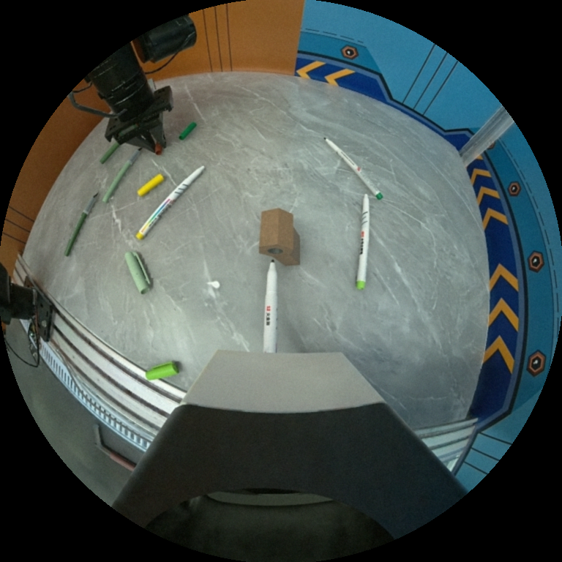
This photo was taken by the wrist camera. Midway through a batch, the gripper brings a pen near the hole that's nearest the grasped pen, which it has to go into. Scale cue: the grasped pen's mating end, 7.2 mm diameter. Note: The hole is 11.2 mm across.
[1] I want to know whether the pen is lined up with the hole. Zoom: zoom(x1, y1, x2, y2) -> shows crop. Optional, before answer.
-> zoom(220, 210, 320, 310)
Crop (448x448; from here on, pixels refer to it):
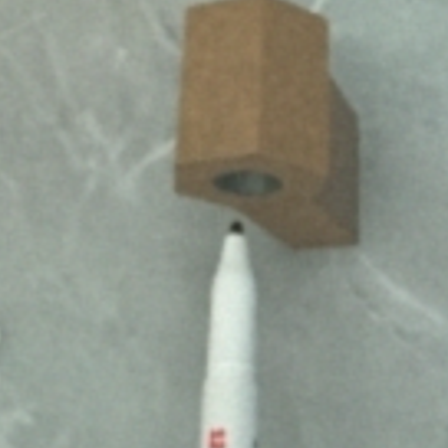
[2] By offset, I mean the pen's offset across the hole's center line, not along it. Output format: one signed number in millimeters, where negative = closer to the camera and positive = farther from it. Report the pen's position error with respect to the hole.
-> 8
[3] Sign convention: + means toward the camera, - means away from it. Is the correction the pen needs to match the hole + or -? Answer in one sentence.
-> The correction is +.
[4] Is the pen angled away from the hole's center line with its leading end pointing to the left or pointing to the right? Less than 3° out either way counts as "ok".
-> ok
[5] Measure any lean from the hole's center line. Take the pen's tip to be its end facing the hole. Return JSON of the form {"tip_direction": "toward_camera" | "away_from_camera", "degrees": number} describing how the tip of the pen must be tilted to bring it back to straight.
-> {"tip_direction": "toward_camera", "degrees": 11}
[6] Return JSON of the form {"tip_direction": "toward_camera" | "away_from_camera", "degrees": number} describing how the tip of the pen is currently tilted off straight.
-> {"tip_direction": "away_from_camera", "degrees": 11}
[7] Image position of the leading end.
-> [236, 221]
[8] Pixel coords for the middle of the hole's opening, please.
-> [247, 183]
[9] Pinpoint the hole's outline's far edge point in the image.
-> [247, 194]
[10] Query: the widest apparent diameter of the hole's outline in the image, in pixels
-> 61
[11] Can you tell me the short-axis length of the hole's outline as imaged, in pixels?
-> 21
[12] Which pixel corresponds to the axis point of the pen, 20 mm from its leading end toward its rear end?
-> [233, 316]
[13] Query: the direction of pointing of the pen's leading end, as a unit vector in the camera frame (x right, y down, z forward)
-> [0.02, -0.92, 0.38]
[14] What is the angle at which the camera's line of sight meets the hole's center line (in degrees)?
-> 70
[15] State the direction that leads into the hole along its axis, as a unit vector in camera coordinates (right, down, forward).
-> [0.02, -0.98, 0.20]
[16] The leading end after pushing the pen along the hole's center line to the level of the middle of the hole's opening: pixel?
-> [237, 198]
